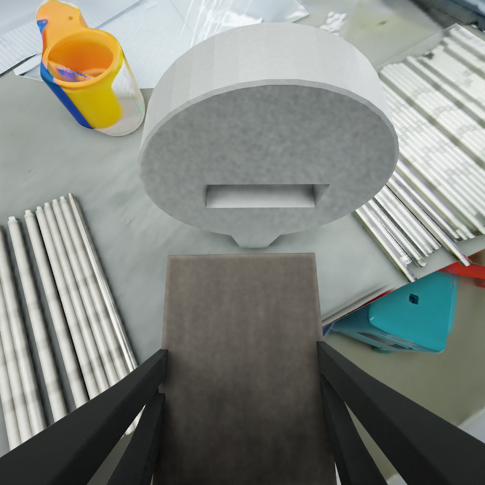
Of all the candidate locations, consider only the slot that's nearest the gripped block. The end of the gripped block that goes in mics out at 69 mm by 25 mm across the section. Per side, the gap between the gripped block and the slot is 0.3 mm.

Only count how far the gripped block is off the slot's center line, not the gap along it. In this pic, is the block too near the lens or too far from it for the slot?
Too near
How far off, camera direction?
3 mm too close to the camera.
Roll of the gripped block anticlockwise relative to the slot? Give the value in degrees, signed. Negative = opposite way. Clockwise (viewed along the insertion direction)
1.0
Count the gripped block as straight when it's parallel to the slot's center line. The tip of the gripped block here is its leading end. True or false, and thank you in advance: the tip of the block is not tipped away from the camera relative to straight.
True
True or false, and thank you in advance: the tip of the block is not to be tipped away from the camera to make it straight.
False
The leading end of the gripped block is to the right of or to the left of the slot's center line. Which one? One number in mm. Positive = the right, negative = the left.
-12
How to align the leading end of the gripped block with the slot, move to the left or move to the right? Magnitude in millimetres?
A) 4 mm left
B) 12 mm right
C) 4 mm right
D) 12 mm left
B
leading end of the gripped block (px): (241, 257)
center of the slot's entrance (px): (262, 197)
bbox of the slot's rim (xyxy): [198, 184, 330, 207]
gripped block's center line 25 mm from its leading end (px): (242, 308)
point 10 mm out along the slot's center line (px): (263, 212)
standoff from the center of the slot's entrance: 37 mm
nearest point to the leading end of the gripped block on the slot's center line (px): (265, 258)
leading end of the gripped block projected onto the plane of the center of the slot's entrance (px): (240, 195)
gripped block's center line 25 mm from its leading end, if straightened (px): (241, 308)
